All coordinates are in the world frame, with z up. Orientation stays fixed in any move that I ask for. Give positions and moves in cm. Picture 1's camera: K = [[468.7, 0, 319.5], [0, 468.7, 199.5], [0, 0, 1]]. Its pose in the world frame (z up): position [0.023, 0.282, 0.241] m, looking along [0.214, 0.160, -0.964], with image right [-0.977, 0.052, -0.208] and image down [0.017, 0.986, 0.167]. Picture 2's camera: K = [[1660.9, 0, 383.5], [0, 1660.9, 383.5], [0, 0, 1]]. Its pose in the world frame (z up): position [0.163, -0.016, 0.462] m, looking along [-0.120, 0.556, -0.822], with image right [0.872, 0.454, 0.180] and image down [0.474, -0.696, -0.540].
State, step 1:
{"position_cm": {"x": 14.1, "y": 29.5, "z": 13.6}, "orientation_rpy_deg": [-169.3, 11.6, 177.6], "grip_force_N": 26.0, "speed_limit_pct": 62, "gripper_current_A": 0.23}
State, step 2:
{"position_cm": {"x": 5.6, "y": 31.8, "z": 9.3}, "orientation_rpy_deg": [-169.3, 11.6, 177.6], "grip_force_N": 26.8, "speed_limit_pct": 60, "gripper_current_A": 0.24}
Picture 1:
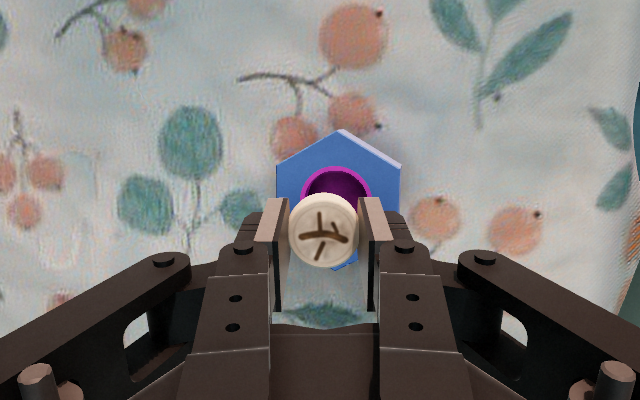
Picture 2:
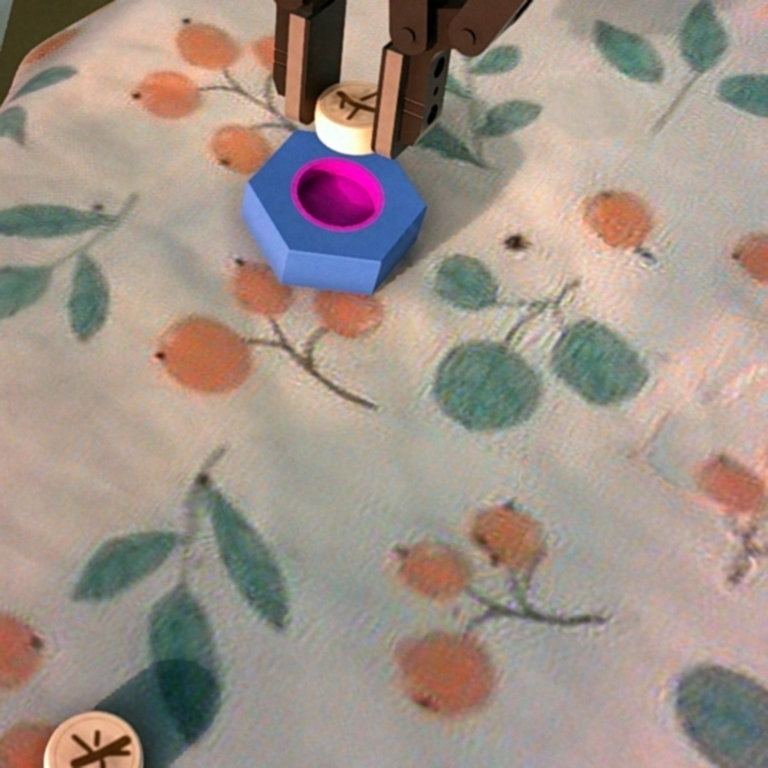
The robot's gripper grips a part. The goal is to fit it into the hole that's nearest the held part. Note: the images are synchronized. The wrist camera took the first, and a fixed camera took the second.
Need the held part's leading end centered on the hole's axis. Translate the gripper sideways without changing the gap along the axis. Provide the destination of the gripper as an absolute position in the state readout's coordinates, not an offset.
{"x": 5.6, "y": 31.4, "z": 9.3}
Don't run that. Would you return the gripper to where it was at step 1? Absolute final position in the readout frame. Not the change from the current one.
{"x": 14.1, "y": 29.5, "z": 13.6}
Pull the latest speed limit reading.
60%
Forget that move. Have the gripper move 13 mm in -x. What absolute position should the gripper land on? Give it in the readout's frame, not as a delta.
{"x": 4.3, "y": 31.8, "z": 9.3}
